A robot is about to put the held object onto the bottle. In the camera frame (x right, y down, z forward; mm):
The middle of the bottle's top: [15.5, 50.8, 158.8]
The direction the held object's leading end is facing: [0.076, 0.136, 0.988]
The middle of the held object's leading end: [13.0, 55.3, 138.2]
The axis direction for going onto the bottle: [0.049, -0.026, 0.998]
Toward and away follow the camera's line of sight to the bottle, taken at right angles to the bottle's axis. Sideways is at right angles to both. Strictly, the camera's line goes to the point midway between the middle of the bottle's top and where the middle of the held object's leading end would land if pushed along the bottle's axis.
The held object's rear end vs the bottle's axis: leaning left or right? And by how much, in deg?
0.5 degrees left
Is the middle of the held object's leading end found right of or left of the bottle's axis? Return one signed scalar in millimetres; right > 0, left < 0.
-2.0
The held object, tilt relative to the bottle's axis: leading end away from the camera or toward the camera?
Away
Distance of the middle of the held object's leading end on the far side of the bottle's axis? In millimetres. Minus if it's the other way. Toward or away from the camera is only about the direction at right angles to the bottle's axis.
3.7
